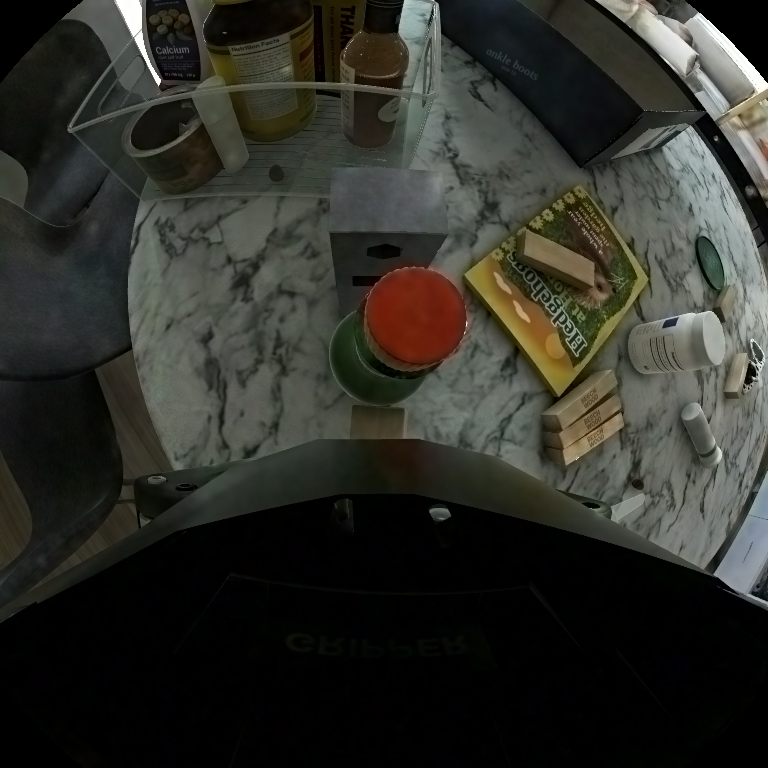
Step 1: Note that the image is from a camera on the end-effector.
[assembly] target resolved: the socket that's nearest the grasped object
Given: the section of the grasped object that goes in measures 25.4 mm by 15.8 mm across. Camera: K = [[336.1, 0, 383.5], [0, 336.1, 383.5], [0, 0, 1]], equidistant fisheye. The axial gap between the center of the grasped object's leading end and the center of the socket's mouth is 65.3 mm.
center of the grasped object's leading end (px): [380, 408]
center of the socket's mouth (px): [377, 281]
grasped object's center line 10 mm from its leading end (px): [379, 428]
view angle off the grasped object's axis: 82°
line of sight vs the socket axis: 71°
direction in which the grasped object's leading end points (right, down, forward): [0.08, -0.98, 0.21]
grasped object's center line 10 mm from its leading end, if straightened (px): [381, 428]
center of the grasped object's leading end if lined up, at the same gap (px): [380, 407]
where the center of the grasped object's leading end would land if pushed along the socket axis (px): [377, 278]

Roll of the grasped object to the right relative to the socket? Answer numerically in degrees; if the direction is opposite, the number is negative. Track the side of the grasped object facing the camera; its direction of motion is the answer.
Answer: -15

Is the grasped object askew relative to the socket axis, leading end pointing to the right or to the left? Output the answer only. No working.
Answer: right

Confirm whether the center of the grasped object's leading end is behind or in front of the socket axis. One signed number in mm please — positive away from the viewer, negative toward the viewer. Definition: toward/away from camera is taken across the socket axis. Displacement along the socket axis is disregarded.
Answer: -4.6

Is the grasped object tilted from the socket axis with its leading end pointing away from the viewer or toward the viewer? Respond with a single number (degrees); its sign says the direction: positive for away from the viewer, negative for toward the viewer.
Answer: +10

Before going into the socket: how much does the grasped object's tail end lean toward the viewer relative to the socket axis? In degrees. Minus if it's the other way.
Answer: +10
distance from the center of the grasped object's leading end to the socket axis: 4.6 mm
